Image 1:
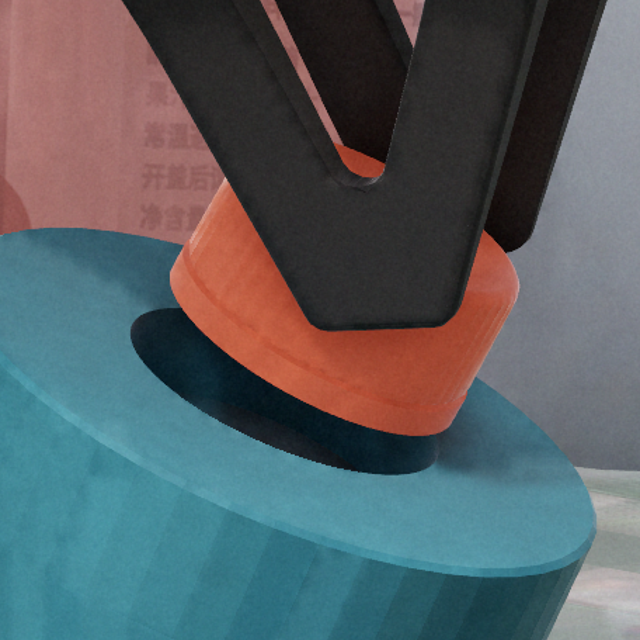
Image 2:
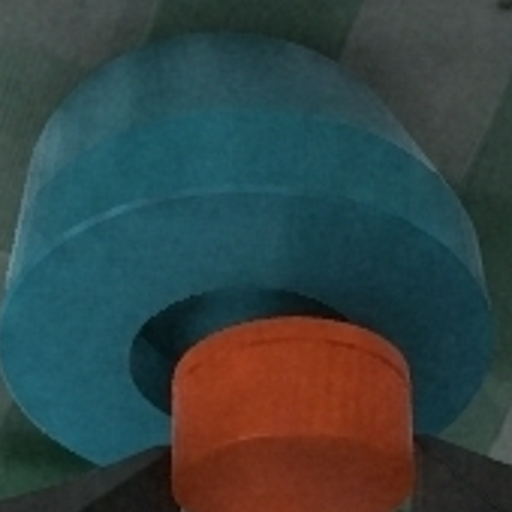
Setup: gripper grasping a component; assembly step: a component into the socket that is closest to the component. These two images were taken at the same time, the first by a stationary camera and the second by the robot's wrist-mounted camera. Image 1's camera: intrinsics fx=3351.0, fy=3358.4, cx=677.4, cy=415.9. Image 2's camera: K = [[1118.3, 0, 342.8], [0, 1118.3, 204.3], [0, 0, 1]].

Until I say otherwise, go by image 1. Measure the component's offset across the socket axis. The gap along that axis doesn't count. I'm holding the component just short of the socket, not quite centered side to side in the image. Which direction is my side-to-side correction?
Leftward.

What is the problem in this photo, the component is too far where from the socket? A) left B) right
B

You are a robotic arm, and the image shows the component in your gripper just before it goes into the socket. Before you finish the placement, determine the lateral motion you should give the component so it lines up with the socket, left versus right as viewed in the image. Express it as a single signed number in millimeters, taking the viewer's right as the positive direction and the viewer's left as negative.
-0.7 mm

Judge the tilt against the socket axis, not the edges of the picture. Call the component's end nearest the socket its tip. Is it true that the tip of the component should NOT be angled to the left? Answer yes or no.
yes

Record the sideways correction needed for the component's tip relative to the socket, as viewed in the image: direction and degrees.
Right, 5°

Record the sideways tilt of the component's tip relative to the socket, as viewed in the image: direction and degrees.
Left, 5°

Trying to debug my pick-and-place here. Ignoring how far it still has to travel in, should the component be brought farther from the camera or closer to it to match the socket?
Closer

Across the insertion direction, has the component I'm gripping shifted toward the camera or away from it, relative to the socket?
It has shifted away from the camera.
